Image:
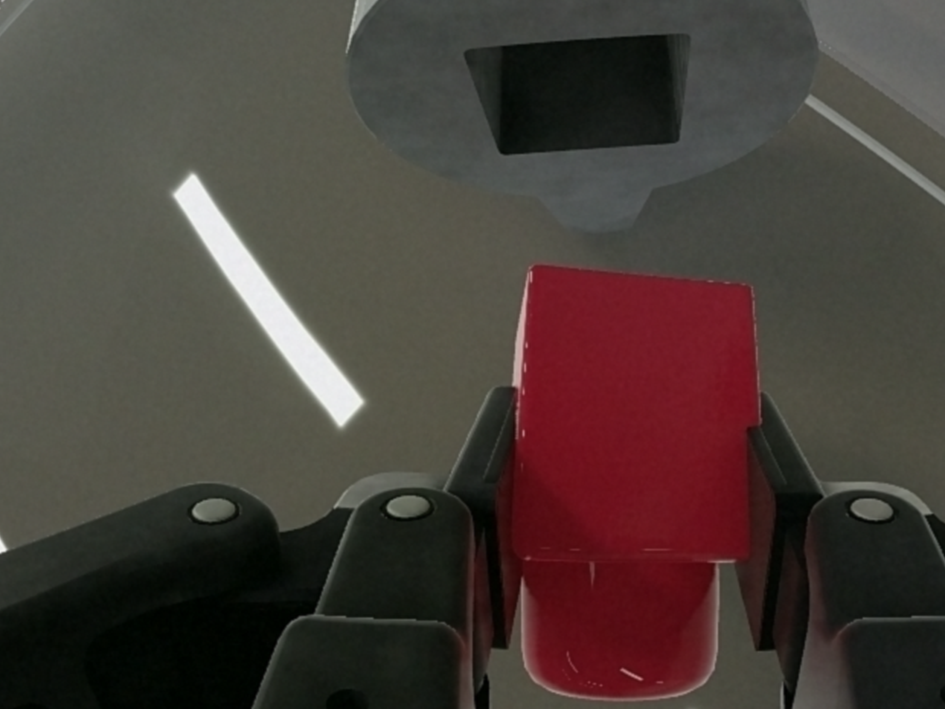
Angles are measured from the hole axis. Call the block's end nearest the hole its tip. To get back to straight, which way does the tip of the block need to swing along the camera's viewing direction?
Toward the camera

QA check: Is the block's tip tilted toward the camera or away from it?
The tip is tilted 7° away from the camera.

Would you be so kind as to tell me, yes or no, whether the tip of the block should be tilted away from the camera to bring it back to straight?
No

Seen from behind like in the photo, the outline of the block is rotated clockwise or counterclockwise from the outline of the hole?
clockwise

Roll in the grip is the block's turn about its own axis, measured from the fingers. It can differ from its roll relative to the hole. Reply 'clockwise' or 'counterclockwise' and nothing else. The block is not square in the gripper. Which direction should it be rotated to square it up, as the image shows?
counterclockwise

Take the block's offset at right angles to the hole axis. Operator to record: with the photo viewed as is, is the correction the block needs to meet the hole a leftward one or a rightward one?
Leftward

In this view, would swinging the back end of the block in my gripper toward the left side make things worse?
Yes

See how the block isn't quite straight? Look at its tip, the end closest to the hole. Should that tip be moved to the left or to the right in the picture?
Left

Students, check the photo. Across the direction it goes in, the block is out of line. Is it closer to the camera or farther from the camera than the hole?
Farther

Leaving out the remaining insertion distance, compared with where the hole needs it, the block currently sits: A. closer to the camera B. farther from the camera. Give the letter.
B
